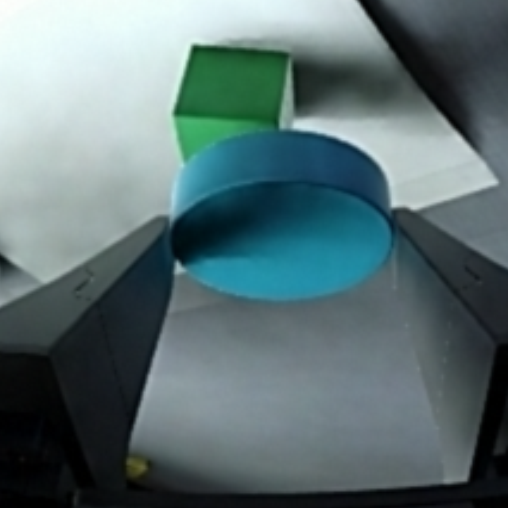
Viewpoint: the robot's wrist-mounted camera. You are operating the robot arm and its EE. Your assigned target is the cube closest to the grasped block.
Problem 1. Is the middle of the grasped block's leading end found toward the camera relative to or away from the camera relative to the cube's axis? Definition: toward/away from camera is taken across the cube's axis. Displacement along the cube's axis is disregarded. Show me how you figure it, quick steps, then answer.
Leading end at [281, 197], cube at [229, 153]
Gap along the axis ≈ 13.4 mm
Pushed straight on, it lands at [287, 153]
Its miss has a component of 10.0 px toward the camera
Scale that way ≈ 2.39 px/mm
Offset = 10.0 / 2.39 = 4.2 mm
Answer: Toward
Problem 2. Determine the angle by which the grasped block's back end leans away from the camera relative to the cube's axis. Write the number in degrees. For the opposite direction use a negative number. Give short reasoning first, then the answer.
If it were straight, the grasped block would be seen about 56° from end-on
It's seen about 54° from end-on
Its back end leans 56 - 54 = 2° toward the camera, so its leading end points away from the camera
Answer: -2
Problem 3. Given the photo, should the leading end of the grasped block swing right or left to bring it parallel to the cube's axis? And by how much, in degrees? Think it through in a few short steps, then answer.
Leading end at [281, 197]
10 mm back along its center line: [281, 232]
If it were straight, that would be at [276, 232]
The difference has a component of 5.1 px right
At about 4.33 px/mm, that's 5.1 / 4.33 = 1.2 mm
Its back end leans asin(1.2 / 10) = 7° that way, so its leading end points left
Answer: 7° right
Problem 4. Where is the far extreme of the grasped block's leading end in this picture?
[269, 253]
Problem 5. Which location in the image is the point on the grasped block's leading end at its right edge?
[386, 203]
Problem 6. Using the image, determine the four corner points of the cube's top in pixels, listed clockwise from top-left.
[169, 115], [280, 122], [284, 188], [184, 181]
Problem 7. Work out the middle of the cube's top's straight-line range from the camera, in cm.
19.7 cm
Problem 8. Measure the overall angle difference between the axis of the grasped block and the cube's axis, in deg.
7
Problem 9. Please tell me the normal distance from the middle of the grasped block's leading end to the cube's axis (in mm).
15.1
